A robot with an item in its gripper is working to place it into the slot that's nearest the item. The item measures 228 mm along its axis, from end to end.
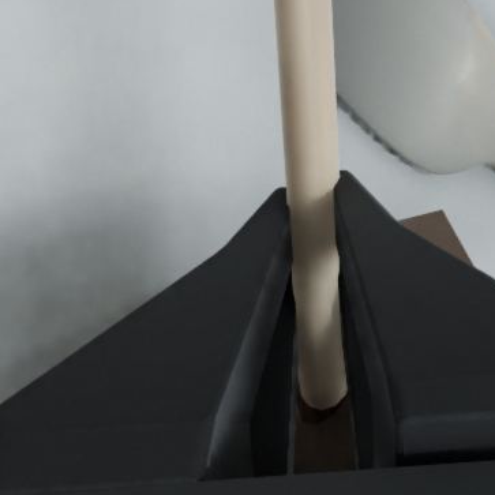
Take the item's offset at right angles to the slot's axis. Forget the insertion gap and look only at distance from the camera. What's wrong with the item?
Too close to the camera.
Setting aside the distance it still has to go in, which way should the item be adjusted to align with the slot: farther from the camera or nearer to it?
Farther
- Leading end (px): (324, 387)
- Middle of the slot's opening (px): (322, 376)
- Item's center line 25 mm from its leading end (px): (317, 260)
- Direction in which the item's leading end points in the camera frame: [0.04, 0.97, 0.25]
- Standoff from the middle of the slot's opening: 1.0 mm
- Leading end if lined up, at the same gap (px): (321, 372)
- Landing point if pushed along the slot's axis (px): (326, 392)
